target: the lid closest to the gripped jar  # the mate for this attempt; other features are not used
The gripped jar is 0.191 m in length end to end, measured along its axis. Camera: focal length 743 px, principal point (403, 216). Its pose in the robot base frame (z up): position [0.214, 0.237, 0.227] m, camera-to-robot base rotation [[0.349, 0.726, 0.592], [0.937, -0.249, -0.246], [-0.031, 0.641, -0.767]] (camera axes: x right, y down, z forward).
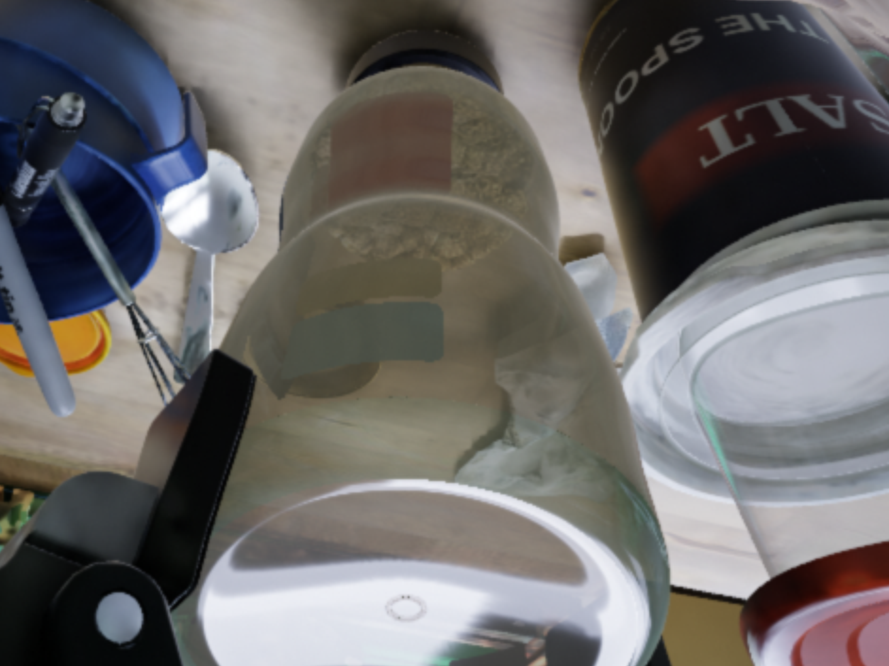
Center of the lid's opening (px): (423, 124)
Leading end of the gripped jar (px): (422, 136)
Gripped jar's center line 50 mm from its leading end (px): (421, 199)
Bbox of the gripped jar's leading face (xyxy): [346, 62, 498, 203]
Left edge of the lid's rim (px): (346, 122)
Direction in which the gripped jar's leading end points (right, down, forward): [0.03, -0.49, 0.87]
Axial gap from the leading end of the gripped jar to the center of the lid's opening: 12.8 mm
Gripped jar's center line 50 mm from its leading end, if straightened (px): (420, 223)
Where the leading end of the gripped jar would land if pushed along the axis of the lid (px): (422, 118)
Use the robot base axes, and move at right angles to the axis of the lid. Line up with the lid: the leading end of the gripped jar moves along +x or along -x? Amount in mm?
+x, 2.6 mm
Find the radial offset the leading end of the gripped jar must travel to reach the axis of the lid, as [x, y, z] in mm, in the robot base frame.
[2.6, -0.6, 0.0]
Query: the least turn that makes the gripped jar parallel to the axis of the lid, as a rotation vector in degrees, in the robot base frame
[4, 10, 0]
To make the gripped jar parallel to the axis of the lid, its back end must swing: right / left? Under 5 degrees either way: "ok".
ok
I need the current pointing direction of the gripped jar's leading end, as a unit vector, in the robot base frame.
[0.17, -0.07, -0.98]
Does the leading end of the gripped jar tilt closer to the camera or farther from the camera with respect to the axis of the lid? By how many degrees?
Farther, 11 degrees
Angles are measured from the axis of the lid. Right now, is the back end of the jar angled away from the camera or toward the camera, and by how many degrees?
Toward the camera, 11 degrees
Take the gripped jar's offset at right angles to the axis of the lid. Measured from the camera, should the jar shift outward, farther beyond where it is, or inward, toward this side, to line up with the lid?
Outward
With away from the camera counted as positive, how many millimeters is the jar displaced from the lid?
-2.7 mm
